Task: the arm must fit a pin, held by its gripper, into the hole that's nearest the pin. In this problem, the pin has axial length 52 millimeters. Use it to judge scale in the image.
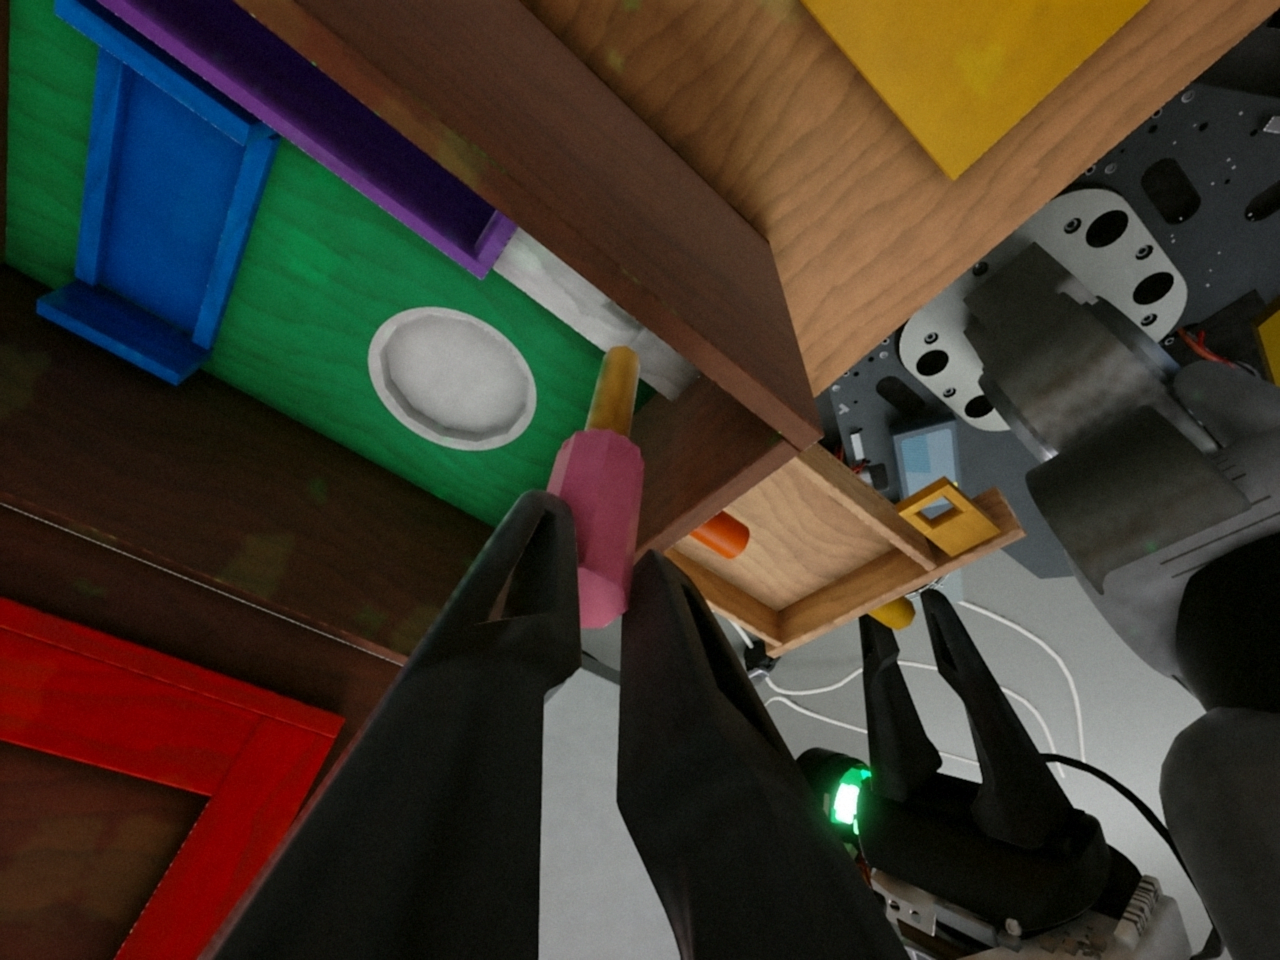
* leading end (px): (623, 353)
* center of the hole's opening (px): (634, 302)
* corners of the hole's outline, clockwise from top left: (631, 272), (665, 300), (637, 331), (603, 304)
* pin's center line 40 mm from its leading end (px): (590, 518)
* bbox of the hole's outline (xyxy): [603, 272, 665, 331]
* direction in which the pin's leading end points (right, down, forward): [0.08, -0.67, 0.74]
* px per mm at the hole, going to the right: 5.4
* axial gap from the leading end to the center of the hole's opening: 12.7 mm
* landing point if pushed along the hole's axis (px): (629, 319)
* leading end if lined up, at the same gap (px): (629, 335)
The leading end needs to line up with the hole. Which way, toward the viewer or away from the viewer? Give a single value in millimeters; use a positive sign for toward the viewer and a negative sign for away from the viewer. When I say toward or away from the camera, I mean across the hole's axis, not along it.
3.5
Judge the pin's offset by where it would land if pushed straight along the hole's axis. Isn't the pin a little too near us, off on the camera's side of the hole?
No
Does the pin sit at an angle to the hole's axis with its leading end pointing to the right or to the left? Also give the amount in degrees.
right, 1°
